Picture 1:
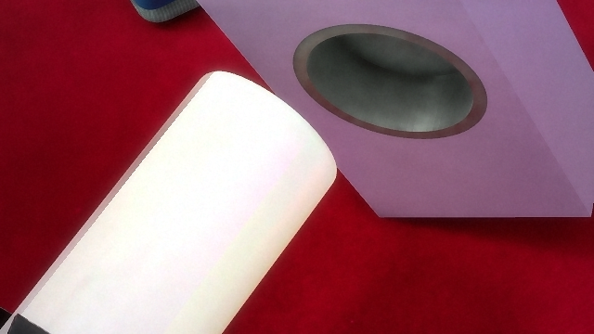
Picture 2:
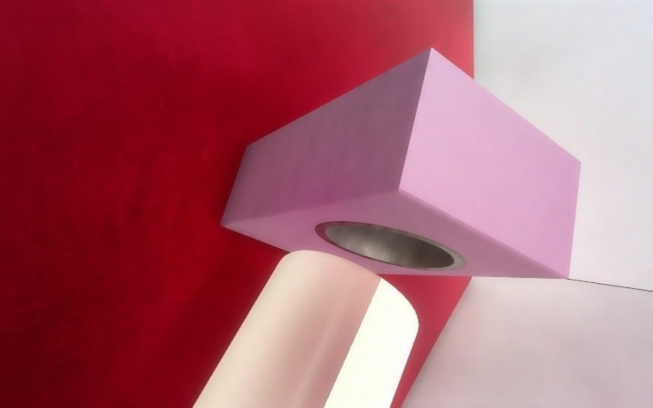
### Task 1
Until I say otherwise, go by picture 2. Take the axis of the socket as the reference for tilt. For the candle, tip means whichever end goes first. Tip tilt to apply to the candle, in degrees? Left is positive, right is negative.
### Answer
+11°

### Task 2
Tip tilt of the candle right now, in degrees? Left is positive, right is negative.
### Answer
-11°

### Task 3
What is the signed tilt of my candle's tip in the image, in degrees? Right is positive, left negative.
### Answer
11°

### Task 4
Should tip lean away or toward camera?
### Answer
toward

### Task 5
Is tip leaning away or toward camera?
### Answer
away

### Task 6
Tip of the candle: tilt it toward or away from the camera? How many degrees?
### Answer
Toward, 16°

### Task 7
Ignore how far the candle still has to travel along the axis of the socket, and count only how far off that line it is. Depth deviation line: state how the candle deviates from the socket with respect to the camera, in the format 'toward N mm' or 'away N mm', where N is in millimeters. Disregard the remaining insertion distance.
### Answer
toward 28 mm

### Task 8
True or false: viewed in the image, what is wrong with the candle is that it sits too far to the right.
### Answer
False

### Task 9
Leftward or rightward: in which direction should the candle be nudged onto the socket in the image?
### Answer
Rightward
